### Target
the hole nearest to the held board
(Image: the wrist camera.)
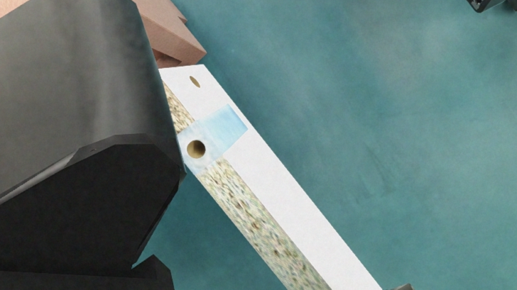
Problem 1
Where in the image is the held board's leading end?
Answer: [171, 76]

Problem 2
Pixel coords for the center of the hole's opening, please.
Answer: [141, 62]

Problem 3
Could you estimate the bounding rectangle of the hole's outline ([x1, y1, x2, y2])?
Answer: [85, 32, 182, 83]

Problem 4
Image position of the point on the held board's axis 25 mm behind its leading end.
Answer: [205, 119]

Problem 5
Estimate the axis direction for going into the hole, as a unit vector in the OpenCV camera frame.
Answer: [-0.62, -0.77, 0.13]

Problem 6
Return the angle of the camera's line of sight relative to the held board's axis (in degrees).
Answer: 77.6°

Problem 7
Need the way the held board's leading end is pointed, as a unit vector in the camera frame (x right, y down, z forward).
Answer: [-0.62, -0.78, -0.06]

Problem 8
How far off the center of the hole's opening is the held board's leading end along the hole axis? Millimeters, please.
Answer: 12.8 mm

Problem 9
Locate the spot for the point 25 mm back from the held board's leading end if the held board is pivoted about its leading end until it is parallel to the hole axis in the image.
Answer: [203, 118]

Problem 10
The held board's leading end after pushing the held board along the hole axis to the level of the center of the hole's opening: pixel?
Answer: [154, 56]

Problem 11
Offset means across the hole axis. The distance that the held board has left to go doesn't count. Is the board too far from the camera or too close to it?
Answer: Too far from the camera, by 2.1 mm.

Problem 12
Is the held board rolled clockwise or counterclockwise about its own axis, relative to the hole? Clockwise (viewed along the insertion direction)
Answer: counterclockwise

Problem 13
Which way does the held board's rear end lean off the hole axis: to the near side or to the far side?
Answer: far side

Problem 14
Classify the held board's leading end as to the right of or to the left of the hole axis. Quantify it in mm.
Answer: right, 6.8 mm

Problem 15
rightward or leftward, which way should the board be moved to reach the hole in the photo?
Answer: leftward

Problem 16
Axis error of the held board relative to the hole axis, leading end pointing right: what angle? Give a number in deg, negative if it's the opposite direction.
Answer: -0.9
